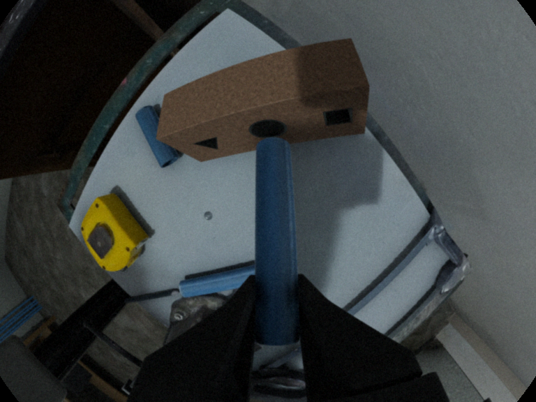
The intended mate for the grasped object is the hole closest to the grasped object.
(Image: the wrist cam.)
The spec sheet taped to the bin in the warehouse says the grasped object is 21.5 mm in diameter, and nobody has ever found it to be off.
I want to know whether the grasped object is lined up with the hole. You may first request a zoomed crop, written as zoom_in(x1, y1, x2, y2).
zoom_in(150, 60, 370, 280)
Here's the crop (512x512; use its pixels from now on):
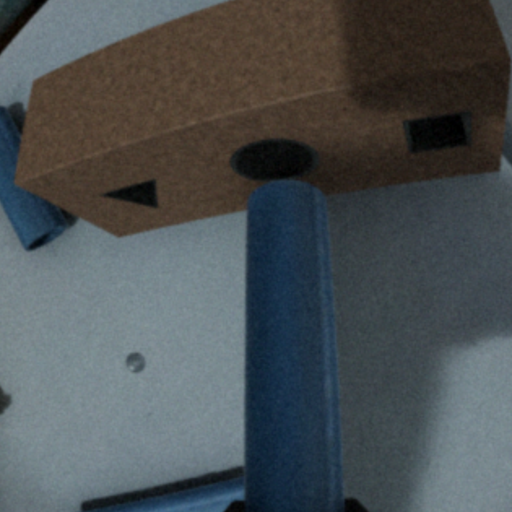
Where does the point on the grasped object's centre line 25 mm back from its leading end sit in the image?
[289, 285]
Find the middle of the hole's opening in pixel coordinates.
[274, 161]
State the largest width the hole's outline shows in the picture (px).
79
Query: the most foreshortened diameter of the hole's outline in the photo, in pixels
38
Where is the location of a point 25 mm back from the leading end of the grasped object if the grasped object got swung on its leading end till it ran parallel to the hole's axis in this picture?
[291, 292]
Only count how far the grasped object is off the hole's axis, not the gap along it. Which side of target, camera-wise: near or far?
Near.
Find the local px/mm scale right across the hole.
3.5
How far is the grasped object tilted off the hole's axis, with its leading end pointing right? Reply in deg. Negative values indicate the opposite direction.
1
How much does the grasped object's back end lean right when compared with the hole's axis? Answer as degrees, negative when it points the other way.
-1
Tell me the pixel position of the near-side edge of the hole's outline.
[273, 141]
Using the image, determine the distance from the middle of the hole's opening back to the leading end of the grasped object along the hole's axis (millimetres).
14.3
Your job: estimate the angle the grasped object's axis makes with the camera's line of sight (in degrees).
54
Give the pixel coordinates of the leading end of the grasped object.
[286, 203]
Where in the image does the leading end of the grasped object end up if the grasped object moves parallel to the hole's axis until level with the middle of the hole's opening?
[284, 158]
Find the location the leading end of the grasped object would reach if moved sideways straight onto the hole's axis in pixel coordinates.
[276, 207]
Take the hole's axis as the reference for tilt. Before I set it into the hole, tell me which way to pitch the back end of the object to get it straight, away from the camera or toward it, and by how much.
Away from the camera by 12°
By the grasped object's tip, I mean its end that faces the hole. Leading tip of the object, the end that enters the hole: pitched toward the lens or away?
Away
